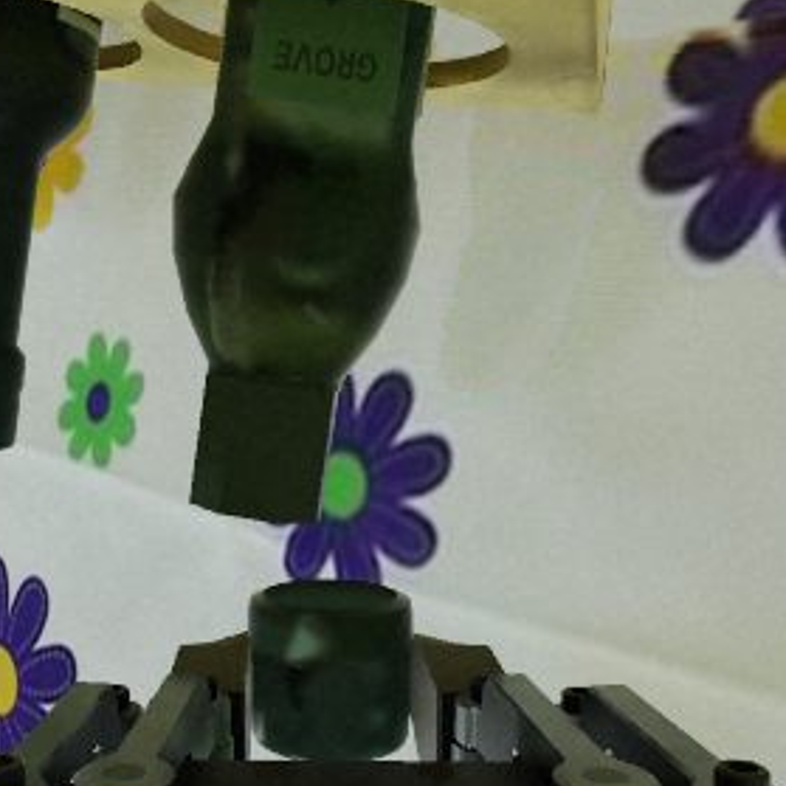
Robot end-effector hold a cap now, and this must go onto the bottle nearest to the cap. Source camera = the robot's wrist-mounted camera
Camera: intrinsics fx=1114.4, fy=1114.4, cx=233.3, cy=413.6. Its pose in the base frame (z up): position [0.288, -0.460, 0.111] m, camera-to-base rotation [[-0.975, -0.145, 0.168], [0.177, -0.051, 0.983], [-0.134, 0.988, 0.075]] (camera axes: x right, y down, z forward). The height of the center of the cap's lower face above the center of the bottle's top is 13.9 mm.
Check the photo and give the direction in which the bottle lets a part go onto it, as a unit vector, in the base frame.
[0.00, 0.00, -1.00]

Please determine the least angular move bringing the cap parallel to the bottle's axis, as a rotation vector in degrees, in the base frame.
[1, 8, 0]

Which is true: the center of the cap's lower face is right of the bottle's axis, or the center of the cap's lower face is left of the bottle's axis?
Right

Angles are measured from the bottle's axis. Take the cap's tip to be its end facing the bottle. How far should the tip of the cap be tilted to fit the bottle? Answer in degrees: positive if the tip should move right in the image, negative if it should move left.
+8°

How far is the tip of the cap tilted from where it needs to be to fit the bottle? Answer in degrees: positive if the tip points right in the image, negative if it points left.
-8°

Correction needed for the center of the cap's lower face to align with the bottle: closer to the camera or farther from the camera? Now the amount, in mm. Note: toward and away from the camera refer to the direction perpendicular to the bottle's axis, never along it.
Can't tell exactly from this view: probably between 11.0 mm closer and 4.0 mm farther. I'd look again from closer, or from another side.

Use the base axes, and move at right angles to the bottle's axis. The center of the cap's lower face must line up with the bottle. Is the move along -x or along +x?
+x
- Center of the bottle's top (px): [256, 509]
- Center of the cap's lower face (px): [329, 592]
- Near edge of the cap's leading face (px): [330, 612]
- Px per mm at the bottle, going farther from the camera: 0.8
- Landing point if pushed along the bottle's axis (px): [340, 522]
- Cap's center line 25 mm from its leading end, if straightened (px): [311, 717]
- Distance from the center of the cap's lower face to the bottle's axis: 16.3 mm
